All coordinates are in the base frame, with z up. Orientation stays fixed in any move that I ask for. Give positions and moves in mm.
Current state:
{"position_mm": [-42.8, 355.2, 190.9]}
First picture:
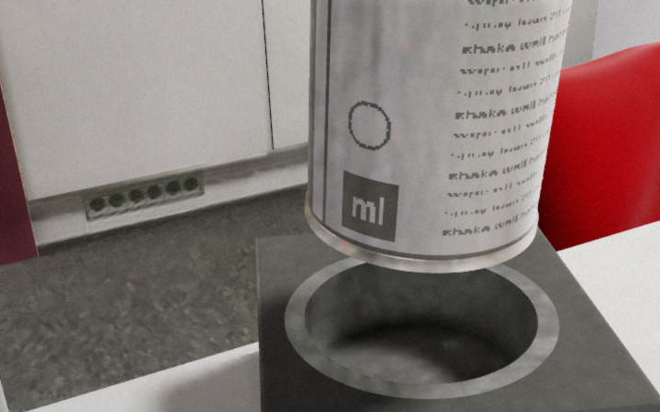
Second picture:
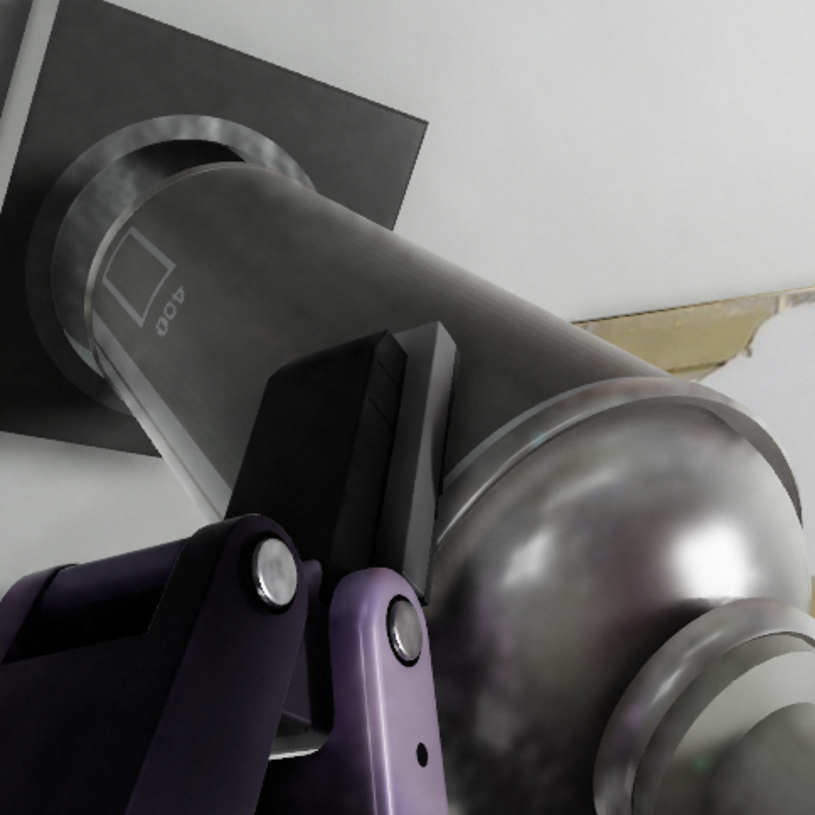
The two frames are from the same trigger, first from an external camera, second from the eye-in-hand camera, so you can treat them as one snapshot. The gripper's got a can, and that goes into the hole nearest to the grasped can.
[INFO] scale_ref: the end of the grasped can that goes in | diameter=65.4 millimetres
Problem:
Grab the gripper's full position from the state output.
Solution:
[-42.8, 355.2, 190.9]
